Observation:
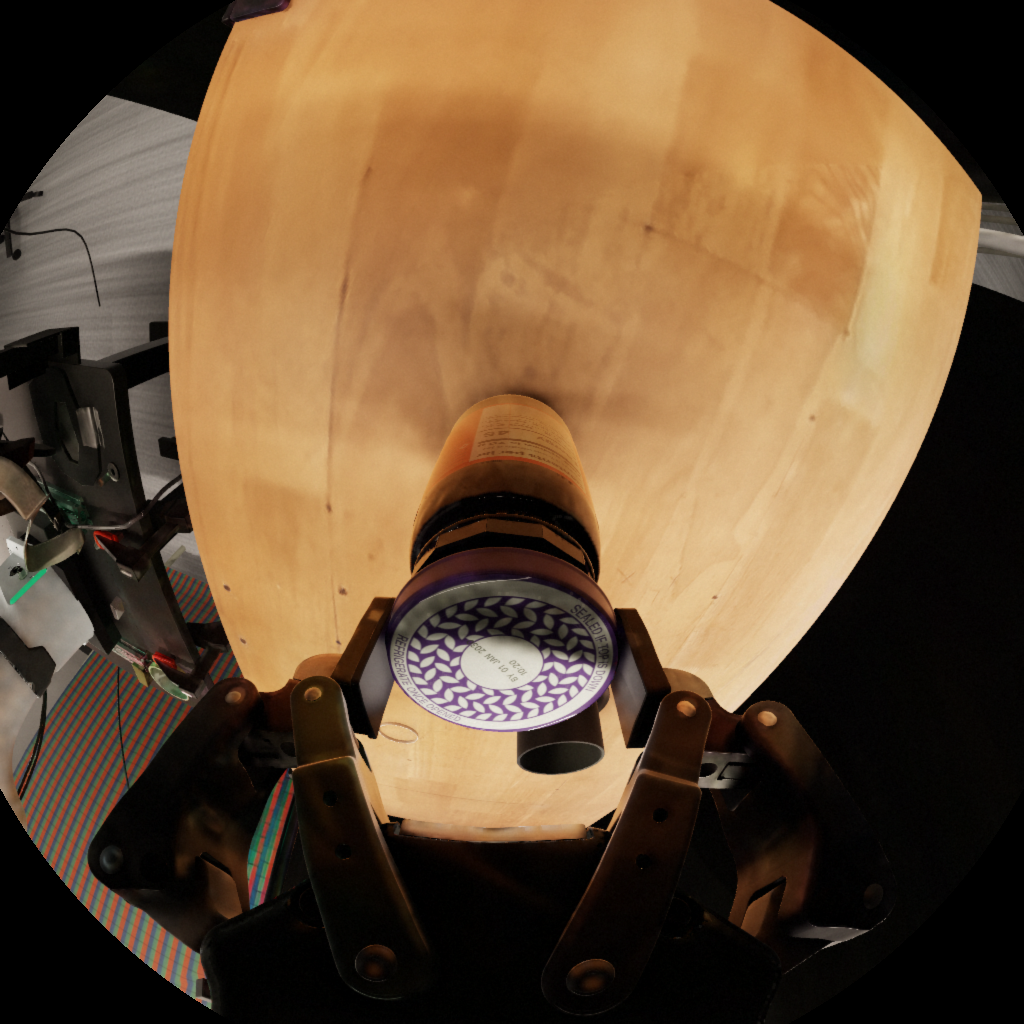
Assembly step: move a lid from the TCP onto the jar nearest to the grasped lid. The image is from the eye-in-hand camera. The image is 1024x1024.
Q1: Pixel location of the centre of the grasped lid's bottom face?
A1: x=502, y=643
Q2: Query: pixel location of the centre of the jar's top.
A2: x=502, y=610
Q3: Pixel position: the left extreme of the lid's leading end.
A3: x=390, y=635
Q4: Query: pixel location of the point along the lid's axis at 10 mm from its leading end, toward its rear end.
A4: x=501, y=668
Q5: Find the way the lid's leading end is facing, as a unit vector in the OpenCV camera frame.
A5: [0.01, -0.43, 0.90]
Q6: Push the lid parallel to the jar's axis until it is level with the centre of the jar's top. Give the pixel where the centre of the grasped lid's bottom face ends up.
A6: x=504, y=612
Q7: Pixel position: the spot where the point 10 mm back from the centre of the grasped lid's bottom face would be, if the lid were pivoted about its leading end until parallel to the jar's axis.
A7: x=501, y=671
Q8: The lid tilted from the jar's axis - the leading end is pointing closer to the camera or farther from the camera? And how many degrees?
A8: 5.7° farther
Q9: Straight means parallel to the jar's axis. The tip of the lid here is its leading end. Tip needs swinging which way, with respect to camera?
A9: Toward the camera.
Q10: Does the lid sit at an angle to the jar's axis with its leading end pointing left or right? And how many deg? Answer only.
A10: 0.5° left
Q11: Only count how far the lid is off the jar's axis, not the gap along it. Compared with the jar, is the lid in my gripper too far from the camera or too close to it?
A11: It's too far from the camera.
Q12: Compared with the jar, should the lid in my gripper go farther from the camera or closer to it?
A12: It should go closer to the camera.
